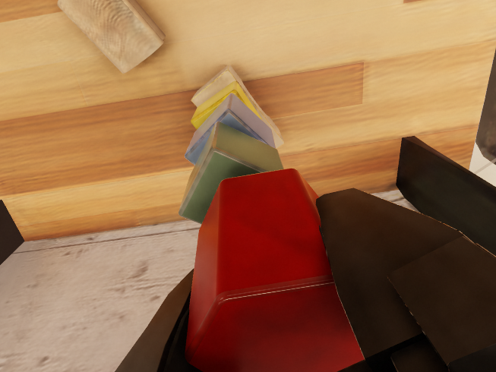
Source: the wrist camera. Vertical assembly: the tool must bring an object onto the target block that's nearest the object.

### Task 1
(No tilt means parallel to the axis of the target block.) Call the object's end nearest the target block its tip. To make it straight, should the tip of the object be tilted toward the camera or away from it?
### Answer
The tip should be tilted 3° away from the camera.

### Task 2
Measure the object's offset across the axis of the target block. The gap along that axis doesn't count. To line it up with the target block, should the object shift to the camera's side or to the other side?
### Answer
the camera's side

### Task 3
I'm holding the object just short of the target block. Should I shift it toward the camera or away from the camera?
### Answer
I should shift it toward the camera.

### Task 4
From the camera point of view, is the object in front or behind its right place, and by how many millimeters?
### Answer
Behind, 5.0 mm

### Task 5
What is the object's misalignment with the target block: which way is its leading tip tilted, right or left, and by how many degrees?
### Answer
Left, 2 degrees

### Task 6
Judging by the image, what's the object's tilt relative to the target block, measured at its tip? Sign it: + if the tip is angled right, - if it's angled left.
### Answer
-2°

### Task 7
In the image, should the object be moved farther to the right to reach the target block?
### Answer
No

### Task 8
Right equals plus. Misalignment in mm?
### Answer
10.0 mm

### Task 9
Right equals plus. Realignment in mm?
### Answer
-10.0 mm
